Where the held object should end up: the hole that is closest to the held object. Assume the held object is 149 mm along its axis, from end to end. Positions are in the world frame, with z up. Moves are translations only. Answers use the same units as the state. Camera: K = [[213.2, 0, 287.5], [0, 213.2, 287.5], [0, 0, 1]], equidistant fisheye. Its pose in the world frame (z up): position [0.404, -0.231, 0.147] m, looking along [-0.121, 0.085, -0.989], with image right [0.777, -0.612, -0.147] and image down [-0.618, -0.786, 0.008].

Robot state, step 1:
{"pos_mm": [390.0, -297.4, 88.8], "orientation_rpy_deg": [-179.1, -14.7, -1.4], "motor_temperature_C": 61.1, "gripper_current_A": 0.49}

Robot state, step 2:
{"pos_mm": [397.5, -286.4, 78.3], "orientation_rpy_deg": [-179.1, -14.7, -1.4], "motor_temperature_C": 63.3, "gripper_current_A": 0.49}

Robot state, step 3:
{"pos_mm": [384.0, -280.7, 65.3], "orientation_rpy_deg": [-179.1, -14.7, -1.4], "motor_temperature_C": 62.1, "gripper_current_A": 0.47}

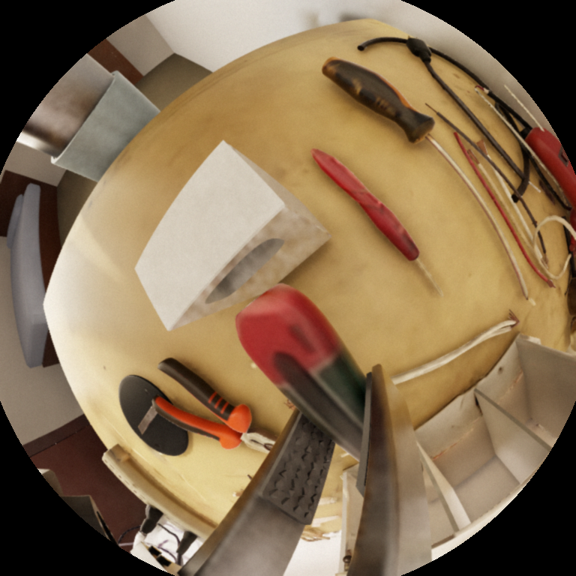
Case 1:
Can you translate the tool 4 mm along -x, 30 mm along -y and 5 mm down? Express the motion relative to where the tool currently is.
[-4.0, -30.0, -5.0]

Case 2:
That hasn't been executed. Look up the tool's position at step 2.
[397.5, -286.4, 78.3]
